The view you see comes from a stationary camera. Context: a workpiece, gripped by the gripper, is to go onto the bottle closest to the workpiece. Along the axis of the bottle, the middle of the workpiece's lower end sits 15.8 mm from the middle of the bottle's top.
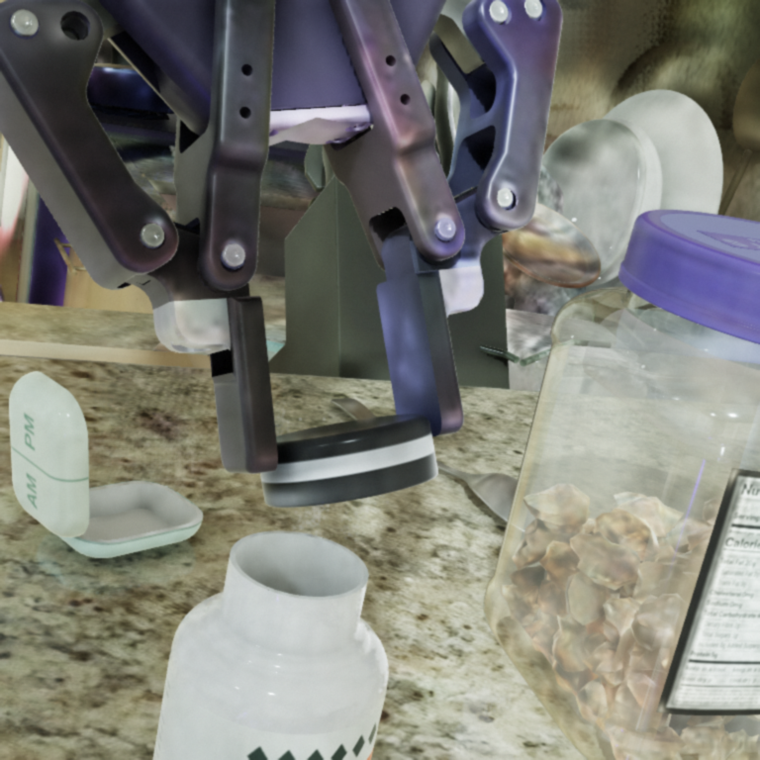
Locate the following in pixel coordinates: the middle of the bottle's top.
(299, 563)
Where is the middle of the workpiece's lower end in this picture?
(352, 489)
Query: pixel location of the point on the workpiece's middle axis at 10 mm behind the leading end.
(344, 446)
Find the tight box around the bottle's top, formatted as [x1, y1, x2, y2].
[230, 530, 368, 599]
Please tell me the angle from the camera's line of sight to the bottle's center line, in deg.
63 degrees
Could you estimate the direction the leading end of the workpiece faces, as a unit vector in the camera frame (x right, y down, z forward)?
[0.17, 0.99, 0.04]
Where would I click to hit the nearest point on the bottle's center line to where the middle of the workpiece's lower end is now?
(312, 500)
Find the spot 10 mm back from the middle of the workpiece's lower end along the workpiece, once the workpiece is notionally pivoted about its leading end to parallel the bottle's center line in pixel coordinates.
(360, 449)
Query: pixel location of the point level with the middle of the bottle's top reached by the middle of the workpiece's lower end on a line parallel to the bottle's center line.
(339, 550)
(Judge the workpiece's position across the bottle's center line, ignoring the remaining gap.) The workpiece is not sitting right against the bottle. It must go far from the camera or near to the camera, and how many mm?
Near to the camera, by 10 mm.
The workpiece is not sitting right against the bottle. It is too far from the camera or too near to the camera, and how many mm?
Too far from the camera, by 10 mm.
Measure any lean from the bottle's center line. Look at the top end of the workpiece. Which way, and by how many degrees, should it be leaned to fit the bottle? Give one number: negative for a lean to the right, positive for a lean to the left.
-21°
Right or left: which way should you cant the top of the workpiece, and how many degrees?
Right, 21 degrees
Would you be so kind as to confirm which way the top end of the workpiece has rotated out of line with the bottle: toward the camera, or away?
Away
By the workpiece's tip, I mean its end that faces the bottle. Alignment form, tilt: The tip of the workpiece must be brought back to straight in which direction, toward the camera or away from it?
The tip must be brought back 16° away from the camera.
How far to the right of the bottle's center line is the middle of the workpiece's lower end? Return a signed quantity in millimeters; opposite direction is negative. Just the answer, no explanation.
8
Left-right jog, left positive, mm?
8 mm
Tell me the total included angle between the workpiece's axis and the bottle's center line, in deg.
26 degrees
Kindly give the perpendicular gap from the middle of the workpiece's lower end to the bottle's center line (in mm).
13 mm
